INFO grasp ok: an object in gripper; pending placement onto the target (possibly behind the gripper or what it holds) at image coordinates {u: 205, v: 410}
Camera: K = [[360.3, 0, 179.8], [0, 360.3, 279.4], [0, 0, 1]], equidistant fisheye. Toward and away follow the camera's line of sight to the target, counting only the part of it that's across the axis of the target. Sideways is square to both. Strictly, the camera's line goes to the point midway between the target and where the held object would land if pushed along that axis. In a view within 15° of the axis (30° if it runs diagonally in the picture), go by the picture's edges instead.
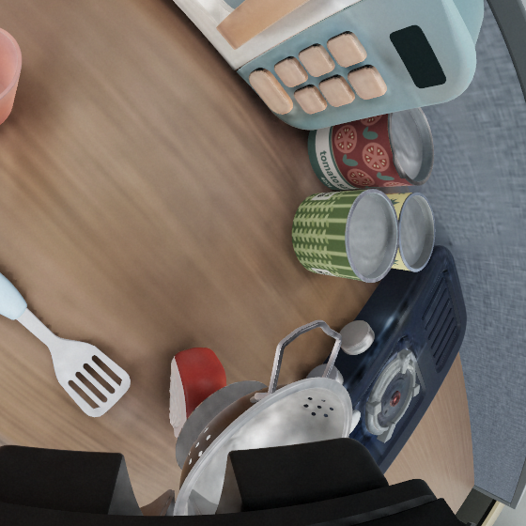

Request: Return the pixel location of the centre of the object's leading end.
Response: (228, 432)

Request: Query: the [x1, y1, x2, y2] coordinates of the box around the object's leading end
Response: [174, 379, 274, 477]

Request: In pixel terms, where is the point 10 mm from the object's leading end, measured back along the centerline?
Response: (239, 443)

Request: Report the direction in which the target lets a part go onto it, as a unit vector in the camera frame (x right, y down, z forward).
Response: [-0.40, -0.14, 0.91]

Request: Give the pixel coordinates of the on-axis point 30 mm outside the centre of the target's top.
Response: (232, 435)

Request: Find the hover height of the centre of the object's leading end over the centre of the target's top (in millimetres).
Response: 29

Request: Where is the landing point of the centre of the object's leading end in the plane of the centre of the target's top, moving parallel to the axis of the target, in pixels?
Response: (202, 407)

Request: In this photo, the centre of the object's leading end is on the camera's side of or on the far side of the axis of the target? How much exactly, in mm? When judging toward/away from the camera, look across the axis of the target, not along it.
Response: 3 mm to the camera's side

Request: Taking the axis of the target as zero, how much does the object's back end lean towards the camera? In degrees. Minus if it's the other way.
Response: -7
